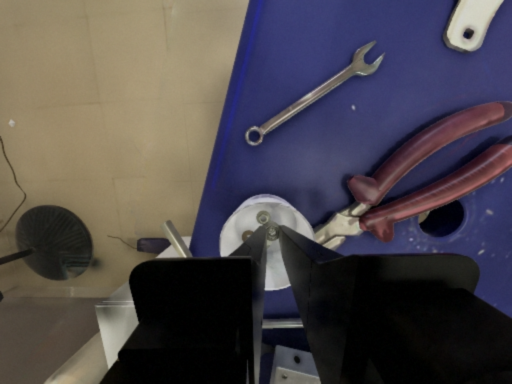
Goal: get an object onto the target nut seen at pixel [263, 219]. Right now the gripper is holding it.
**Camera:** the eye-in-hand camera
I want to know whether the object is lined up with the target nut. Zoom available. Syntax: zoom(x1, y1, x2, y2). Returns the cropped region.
zoom(220, 180, 320, 280)
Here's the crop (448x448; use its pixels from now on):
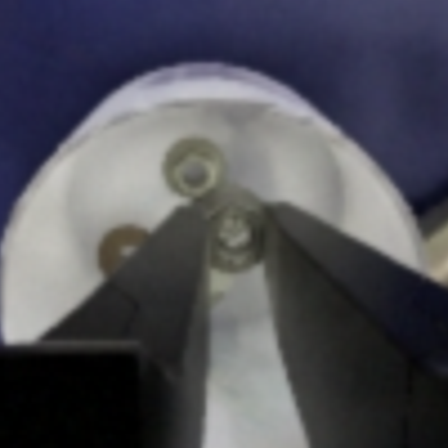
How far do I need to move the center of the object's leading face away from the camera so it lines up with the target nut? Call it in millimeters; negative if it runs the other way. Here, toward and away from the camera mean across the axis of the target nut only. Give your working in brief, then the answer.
Leading end at (231, 228), target nut at (194, 175)
Gap along the axis ≈ 29.5 mm
Pushed straight on, it lands at (222, 170)
Its miss has a component of 2.8 px towards the camera
Scale that way ≈ 4.6 px/mm
Offset = 2.8 / 4.6 = 0.6 mm
Final answer: 0.6
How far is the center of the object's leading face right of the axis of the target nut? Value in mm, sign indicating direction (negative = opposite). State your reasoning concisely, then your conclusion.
Leading end at (231, 228), target nut at (194, 175)
Gap along the axis ≈ 29.5 mm
Pushed straight on, it lands at (222, 170)
Its miss has a component of 28.1 px right
Scale that way ≈ 4.79 px/mm
Offset = 28.1 / 4.79 = 5.9 mm
Final answer: 5.9
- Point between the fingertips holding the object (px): (225, 236)
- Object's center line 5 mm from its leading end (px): (234, 234)
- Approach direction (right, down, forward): [0.04, -0.15, 0.99]
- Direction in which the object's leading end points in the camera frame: [0.01, 0.09, 1.00]
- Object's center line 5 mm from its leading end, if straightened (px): (233, 241)
